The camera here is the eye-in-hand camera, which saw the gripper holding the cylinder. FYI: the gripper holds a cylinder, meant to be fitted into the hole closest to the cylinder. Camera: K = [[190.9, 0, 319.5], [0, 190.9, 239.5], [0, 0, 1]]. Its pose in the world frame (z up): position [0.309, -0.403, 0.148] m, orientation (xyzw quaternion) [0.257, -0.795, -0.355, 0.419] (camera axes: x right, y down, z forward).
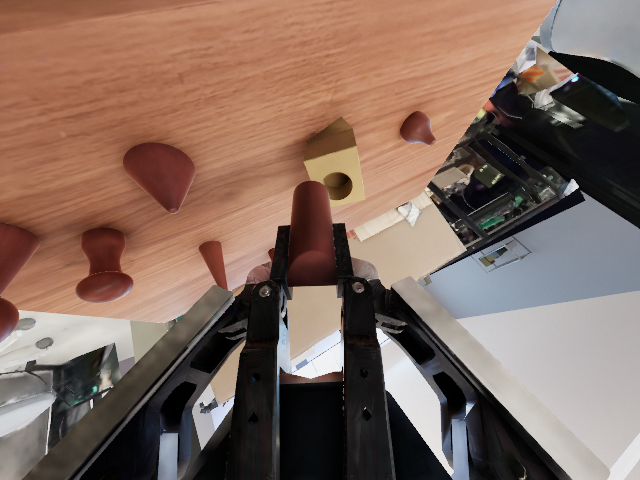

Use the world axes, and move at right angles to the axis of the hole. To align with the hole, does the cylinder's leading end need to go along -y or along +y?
-y

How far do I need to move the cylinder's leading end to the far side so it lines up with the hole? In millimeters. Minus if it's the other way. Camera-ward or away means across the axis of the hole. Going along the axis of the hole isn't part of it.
7.5

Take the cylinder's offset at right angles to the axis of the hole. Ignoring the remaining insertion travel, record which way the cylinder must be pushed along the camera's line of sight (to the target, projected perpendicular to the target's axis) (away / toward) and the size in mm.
Away, 7.5 mm

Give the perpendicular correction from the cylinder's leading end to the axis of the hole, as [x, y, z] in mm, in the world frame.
[-15.4, -8.5, 12.4]

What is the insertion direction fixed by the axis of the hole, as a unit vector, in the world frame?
[-0.53, -0.24, -0.82]

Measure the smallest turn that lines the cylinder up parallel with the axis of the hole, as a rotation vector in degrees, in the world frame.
[-3, 4, 1]

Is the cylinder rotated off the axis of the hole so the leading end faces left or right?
Left

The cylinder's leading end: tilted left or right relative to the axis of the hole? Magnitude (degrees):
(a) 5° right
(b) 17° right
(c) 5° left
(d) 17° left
c
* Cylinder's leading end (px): (311, 196)
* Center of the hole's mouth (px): (336, 187)
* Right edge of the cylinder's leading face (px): (329, 196)
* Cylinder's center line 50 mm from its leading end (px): (312, 247)
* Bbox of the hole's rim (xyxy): [320, 172, 352, 200]
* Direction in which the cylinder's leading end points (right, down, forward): [-0.04, -0.73, 0.68]
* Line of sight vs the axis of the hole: 31°
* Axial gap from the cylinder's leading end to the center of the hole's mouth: 27.5 mm
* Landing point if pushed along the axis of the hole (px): (313, 178)
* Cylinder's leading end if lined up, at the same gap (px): (337, 206)
